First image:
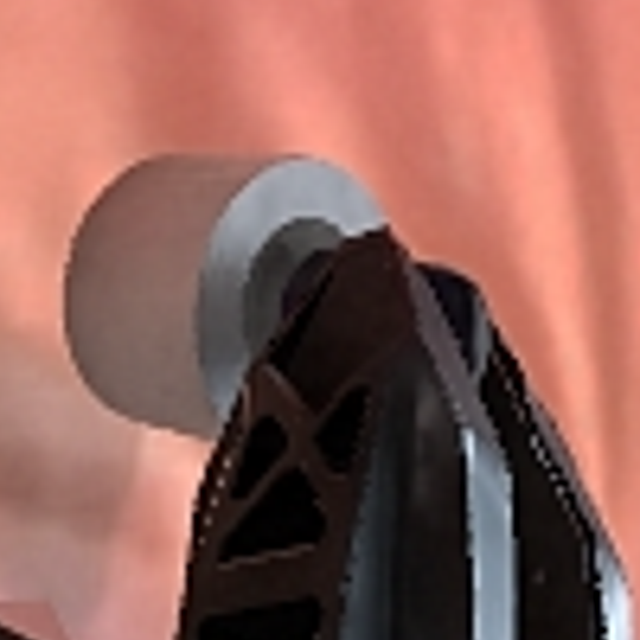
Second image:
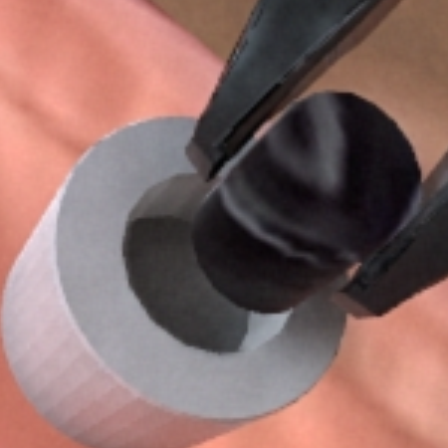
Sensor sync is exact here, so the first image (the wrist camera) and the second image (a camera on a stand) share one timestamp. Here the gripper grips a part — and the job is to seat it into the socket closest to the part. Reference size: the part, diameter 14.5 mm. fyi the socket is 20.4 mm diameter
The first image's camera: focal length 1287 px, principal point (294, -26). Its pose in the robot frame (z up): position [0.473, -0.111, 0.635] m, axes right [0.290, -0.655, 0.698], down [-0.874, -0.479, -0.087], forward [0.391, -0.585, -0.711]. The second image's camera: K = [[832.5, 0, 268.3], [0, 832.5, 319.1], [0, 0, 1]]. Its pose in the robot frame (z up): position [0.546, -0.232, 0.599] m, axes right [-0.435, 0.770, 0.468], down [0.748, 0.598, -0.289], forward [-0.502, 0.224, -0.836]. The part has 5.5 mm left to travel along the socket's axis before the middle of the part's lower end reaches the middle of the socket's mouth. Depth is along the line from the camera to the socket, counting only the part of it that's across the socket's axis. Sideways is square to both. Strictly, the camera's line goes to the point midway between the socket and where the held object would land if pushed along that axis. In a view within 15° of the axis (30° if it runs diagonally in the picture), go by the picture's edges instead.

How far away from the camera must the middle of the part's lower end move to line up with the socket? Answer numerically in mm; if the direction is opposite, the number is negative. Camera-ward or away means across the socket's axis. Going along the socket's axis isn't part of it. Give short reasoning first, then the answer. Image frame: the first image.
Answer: The first image: leading end at (325, 311), socket at (305, 304)
The second image: leading end at (257, 247), socket at (214, 260)
Let g be the gap along the axis, d the offset away from the first image's camera, and s the offset downward in the first image
s ≈ 0.5 mm
In the first image it looks 2.3 mm out along the axis: 0.71 g + 0.7 d = 2.3
In the second image it looks 4.2 mm out along the axis: 0.54 g - 0.39 d + 0.75 s = 4.2
Solving: g = 5.5 mm, d = -2.3 mm
Final answer: +2.3
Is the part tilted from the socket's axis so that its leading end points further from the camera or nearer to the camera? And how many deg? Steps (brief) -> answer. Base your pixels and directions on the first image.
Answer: If it were straight, the part would be seen about 46° from end-on
It's seen about 46° from end-on
Its tail end leans 46 - 46 = 0°
Final answer: 0 deg
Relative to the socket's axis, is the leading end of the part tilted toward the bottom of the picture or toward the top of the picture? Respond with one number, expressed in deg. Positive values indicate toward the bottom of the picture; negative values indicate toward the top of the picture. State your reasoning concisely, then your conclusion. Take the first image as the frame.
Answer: Leading end at (325, 311)
20 mm back along its center line: (462, 342)
If it were straight, that would be at (464, 331)
The difference has a component of 11.5 px toward the bottom of the picture
At about 10.04 px/mm, that's 11.5 / 10.04 = 1.1 mm
Its tail end leans asin(1.1 / 20) = 3° that way, so its leading end points toward the top of the picture
Final answer: -3
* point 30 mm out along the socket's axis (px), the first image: (513, 333)
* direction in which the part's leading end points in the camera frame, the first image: [-0.69, 0.03, 0.72]
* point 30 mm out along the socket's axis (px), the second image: (375, 125)
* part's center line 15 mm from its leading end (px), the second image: (337, 178)
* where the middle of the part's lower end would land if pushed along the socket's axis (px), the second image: (234, 265)
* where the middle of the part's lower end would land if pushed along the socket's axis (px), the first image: (292, 307)
